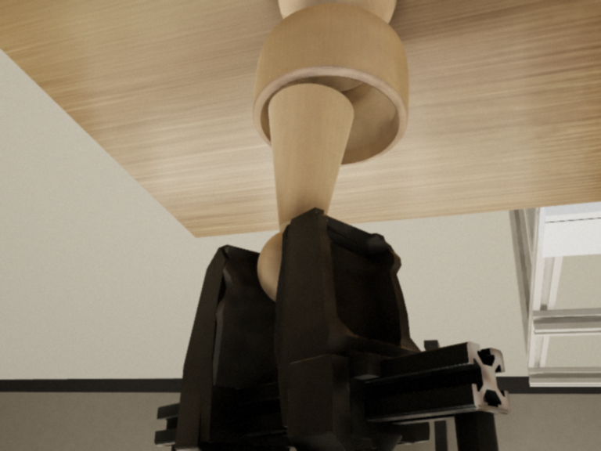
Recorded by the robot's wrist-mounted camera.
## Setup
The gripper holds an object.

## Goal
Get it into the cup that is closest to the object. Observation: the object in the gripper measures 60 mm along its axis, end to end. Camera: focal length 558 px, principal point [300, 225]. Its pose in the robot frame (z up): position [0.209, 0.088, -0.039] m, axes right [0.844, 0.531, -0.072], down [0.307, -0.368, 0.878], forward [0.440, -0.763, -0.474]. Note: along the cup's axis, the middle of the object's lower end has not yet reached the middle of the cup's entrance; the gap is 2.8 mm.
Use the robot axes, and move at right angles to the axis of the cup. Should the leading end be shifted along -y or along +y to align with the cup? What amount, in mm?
-y, 4 mm
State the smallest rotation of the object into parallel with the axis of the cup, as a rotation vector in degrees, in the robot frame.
[-1, 0, 0]
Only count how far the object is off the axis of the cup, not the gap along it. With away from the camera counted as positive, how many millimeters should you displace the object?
8 mm
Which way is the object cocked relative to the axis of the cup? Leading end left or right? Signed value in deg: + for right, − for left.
0
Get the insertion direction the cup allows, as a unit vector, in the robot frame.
[0.00, 0.00, -1.00]
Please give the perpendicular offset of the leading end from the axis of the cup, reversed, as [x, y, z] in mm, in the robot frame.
[9.2, -4.2, 0.0]
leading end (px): [311, 112]
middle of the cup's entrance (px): [329, 124]
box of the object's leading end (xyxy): [268, 82, 353, 138]
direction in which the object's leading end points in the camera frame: [0.08, -0.88, 0.47]
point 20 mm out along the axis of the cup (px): [326, 178]
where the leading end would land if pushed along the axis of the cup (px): [311, 104]
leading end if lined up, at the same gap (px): [328, 131]
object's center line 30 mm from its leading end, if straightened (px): [303, 200]
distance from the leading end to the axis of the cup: 10 mm
